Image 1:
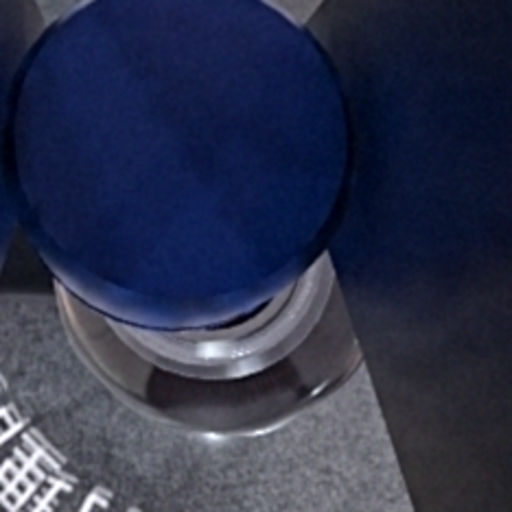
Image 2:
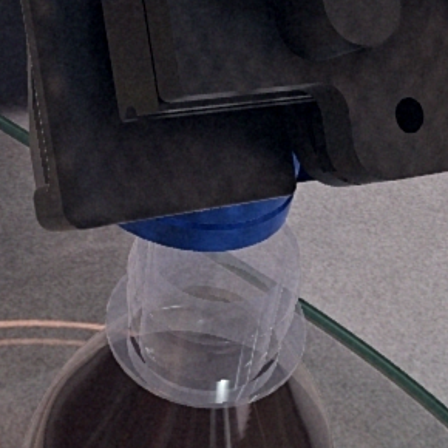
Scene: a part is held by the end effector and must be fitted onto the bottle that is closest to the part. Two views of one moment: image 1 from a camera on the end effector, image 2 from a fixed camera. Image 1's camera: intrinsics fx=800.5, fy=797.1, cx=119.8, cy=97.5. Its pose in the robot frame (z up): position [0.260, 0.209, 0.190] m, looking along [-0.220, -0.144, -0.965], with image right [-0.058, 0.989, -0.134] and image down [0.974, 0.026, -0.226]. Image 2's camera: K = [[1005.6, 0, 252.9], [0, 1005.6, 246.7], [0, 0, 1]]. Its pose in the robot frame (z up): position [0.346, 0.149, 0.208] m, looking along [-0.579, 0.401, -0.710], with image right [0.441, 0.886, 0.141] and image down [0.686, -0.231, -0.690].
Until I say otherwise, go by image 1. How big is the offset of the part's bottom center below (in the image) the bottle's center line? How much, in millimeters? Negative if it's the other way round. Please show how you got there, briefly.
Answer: Bottom at (168, 178), bottle at (203, 242)
Gap along the axis ≈ 8.8 mm
Pushed straight on, it lands at (174, 188)
Its miss has a component of 54.4 px toward the top of the picture
Scale that way ≈ 8.83 px/mm
Offset = 54.4 / 8.83 = 6.2 mm
Final answer: -6.2
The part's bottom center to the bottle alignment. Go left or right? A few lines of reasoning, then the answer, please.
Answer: Bottom at (168, 178), bottle at (203, 242)
Gap along the axis ≈ 8.8 mm
Pushed straight on, it lands at (174, 188)
Its miss has a component of 28.0 px left
Scale that way ≈ 8.82 px/mm
Offset = 28.0 / 8.82 = 3.2 mm
Final answer: Right
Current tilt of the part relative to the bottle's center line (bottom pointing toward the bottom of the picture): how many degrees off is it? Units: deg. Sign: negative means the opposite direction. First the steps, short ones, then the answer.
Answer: Bottom at (168, 178)
10 mm back along its center line: (173, 156)
If it were straight, that would be at (160, 164)
The difference has a component of 8.6 px toward the top of the picture
At about 10.71 px/mm, that's 8.6 / 10.71 = 0.8 mm
Its top leans asin(0.8 / 10) = 5° that way, so its bottom points toward the bottom of the picture
Final answer: 5
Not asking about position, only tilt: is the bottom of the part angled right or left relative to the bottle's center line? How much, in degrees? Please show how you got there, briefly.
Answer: Bottom at (168, 178)
10 mm back along its center line: (173, 156)
If it were straight, that would be at (160, 164)
The difference has a component of 13.2 px right
At about 10.83 px/mm, that's 13.2 / 10.83 = 1.2 mm
Its top leans asin(1.2 / 10) = 7° that way, so its bottom points left
Final answer: 7° left
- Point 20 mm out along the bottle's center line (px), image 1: (196, 230)
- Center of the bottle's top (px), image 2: (219, 248)
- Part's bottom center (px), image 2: (187, 184)
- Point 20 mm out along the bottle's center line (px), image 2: (236, 148)
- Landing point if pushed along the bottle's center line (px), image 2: (182, 226)
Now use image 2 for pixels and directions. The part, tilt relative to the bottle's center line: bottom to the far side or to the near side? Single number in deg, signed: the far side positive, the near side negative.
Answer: -8
